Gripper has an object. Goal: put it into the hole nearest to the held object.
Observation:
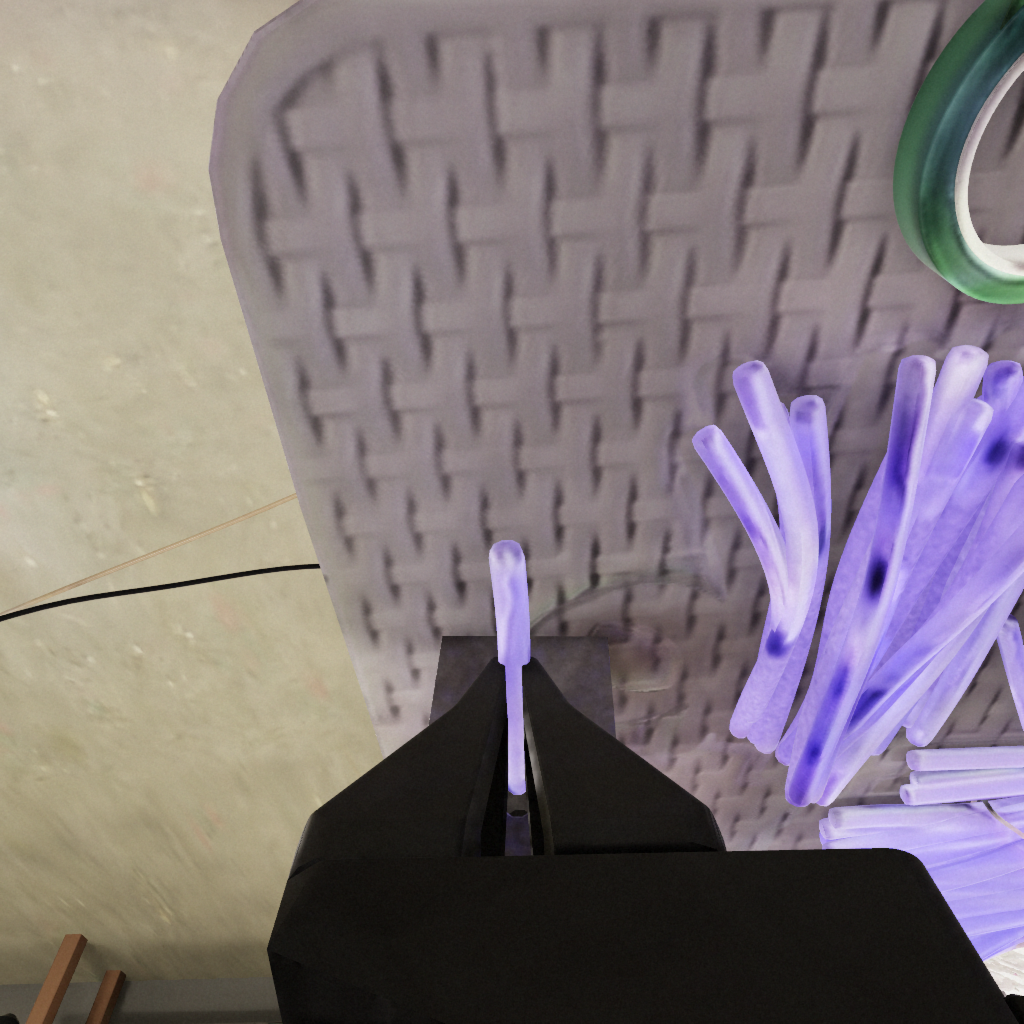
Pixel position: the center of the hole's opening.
[517, 801]

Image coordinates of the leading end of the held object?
[517, 785]

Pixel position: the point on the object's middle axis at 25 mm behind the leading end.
[514, 728]

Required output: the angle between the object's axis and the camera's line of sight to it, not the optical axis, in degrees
30

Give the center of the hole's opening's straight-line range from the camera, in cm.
19.7 cm

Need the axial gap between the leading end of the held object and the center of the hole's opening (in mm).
3

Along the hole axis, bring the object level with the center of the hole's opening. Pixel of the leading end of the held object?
[518, 791]

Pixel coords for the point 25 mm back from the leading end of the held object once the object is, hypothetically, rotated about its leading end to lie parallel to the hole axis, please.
[513, 728]

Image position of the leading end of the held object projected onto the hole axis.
[517, 795]

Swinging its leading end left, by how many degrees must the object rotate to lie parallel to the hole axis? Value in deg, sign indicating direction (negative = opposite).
-1

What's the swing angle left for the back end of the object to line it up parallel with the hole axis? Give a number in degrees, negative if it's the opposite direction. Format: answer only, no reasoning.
1

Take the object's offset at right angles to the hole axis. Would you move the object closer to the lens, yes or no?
Yes
